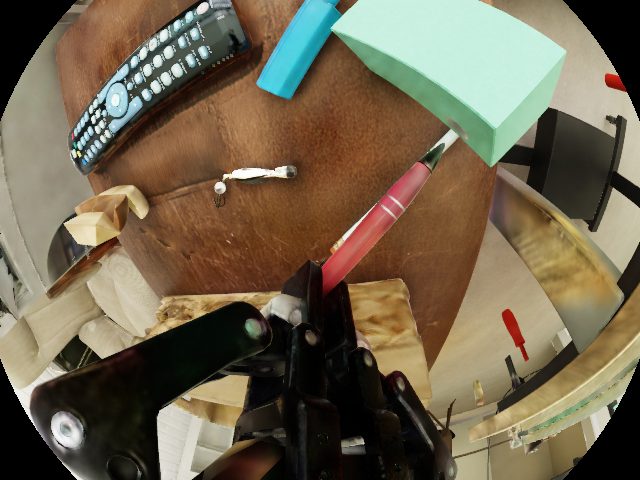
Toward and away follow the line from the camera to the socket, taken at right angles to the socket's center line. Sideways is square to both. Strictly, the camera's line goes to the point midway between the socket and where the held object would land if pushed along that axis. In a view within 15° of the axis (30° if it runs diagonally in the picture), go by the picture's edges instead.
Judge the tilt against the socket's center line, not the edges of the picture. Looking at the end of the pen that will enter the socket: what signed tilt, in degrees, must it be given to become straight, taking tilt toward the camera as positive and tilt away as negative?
18°
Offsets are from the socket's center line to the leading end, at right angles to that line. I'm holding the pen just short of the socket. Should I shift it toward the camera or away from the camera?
I should shift it toward the camera.
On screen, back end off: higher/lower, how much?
Lower, 5°
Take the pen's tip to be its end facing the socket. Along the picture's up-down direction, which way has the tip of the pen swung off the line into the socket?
Upward
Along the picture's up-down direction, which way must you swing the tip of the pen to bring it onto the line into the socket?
Downward
